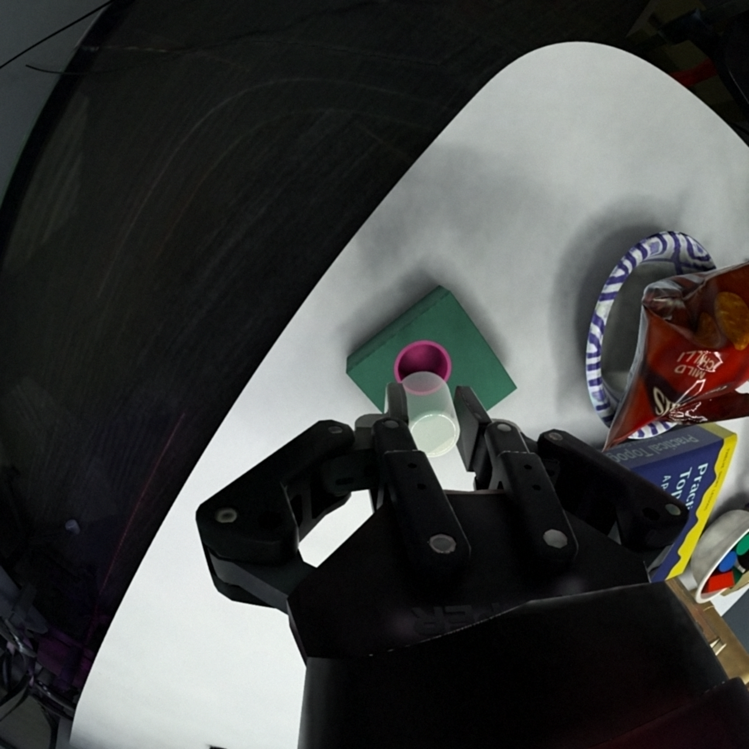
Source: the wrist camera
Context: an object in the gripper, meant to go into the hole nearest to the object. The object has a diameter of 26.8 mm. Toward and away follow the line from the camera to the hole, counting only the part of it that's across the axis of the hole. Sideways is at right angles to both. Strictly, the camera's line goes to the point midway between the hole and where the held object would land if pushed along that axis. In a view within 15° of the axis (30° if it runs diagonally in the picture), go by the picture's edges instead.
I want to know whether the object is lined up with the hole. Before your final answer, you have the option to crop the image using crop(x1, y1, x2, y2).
crop(340, 330, 490, 480)
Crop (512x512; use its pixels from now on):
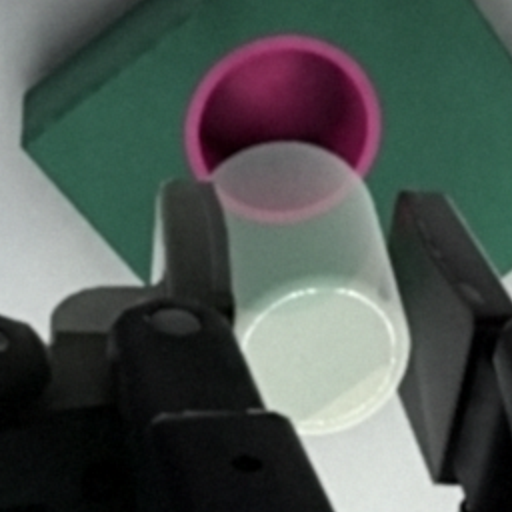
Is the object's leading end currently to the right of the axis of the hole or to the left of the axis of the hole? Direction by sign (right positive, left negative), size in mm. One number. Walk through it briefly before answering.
Leading end at (280, 230), hole at (284, 131)
Gap along the axis ≈ 36.0 mm
Pushed straight in, it lands at (244, 143)
Its miss has a component of 40.5 px left
Scale that way ≈ 6.04 px/mm
Offset = 40.5 / 6.04 = 6.7 mm
Answer: -6.7
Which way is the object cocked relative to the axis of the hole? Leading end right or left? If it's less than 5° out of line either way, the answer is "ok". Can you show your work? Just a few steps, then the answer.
Leading end at (280, 230)
30 mm back along its center line: (311, 337)
If it were straight, that would be at (321, 331)
The difference has a component of 11.3 px left
At about 8.37 px/mm, that's 11.3 / 8.37 = 1.4 mm
Its tail end leans asin(1.4 / 30) = 3° that way, so its leading end points right
Answer: ok
